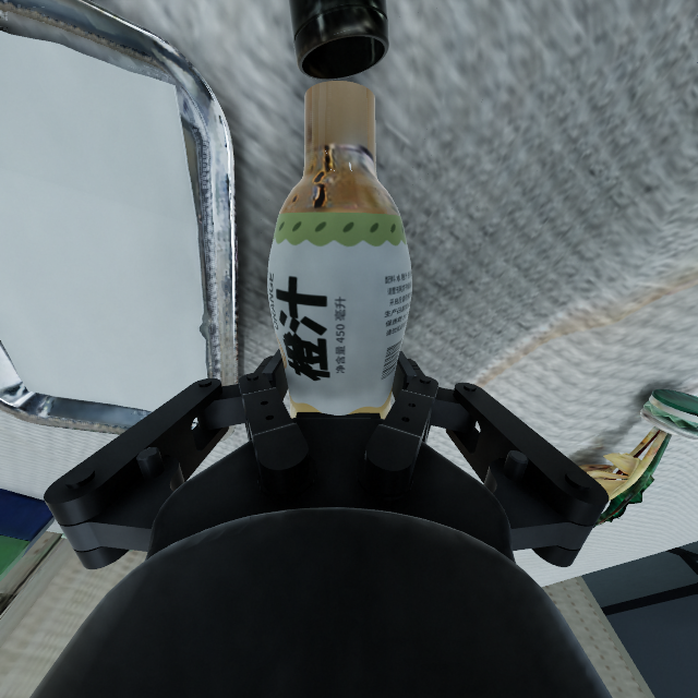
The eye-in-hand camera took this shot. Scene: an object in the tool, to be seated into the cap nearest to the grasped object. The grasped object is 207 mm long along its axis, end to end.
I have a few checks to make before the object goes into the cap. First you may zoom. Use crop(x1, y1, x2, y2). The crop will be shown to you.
crop(120, 0, 530, 410)
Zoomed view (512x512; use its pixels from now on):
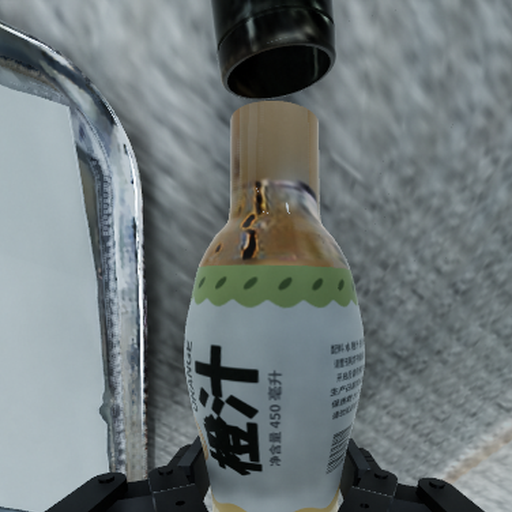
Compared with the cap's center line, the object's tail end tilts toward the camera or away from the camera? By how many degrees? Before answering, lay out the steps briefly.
If it were straight, the object would be seen about 77° from end-on
It's seen about 71° from end-on
Its tail end leans 77 - 71 = 6° toward the camera, so its leading end points away from the camera
=> Toward, 6°
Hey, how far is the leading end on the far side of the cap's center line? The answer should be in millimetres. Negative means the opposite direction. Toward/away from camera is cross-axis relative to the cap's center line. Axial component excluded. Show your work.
Leading end at x=274, y=124, cap at x=278, y=75
Gap along the axis ≈ 8.9 mm
Pushed straight in, it lands at x=269, y=81
Its miss has a component of 3.9 px away from the camera
Scale that way ≈ 1.62 px/mm
Offset = 3.9 / 1.62 = 2.4 mm
=> 2.4
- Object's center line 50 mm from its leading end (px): x=275, y=306
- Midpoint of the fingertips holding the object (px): x=275, y=454
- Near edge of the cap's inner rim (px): x=276, y=47
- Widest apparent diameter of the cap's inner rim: 106 px
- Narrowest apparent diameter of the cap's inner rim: 47 px
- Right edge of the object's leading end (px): x=318, y=124
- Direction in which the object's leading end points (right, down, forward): [0.01, -0.90, -0.44]
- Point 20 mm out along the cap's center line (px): x=288, y=169
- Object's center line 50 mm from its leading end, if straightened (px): x=295, y=303
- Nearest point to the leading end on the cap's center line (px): x=283, y=120
